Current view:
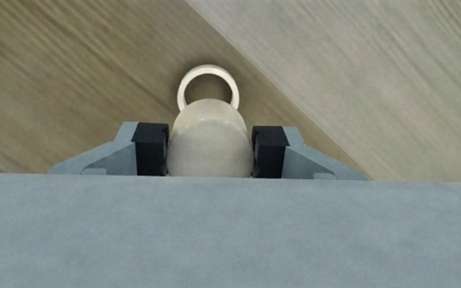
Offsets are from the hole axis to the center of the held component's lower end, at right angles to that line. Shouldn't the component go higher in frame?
No

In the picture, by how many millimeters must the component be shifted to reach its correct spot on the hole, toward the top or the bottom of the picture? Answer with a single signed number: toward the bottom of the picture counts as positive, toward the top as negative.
+8 mm

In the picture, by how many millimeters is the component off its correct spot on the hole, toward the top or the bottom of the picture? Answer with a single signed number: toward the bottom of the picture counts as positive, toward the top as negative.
-8 mm

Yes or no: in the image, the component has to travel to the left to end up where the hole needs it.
Yes

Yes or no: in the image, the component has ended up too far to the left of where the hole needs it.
No

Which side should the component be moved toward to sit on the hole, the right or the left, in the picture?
left
